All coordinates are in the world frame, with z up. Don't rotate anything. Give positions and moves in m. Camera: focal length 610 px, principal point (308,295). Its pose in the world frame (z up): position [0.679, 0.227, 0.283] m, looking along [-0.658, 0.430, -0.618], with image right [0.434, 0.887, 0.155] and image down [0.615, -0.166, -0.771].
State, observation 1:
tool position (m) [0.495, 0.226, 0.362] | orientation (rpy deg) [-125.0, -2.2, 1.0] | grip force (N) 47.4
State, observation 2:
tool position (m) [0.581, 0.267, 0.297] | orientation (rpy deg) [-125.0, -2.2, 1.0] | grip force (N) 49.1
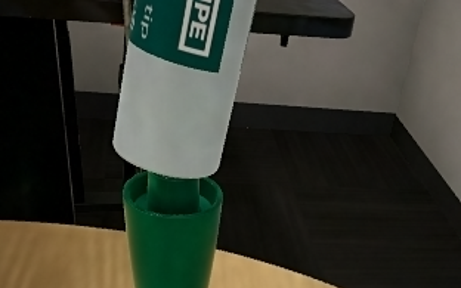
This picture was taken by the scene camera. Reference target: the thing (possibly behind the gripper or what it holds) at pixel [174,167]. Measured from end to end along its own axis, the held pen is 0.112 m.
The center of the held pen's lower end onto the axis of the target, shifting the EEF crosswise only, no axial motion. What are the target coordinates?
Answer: [0.577, 0.270, 0.297]
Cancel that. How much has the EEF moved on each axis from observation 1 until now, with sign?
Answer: [0.086, 0.041, -0.065]
